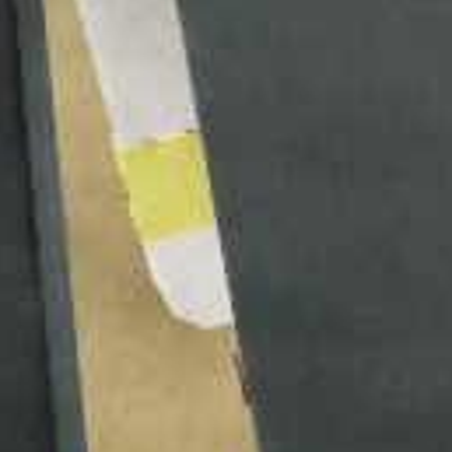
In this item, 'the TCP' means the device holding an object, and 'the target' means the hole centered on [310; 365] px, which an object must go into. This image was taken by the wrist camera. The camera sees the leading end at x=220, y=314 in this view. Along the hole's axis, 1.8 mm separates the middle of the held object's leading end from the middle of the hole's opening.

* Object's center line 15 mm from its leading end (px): x=183, y=166
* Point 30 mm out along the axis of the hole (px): x=237, y=70
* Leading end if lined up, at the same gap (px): x=306, y=349
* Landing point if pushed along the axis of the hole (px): x=225, y=329
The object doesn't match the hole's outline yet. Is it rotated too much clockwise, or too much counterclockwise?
It's rotated too much counterclockwise.
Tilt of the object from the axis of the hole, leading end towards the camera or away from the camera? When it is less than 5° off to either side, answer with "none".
none
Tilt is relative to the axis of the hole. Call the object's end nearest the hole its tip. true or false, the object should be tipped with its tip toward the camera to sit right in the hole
false
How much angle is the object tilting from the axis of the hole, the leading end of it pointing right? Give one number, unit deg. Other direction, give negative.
-1
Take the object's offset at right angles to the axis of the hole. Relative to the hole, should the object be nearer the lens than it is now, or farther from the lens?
Nearer
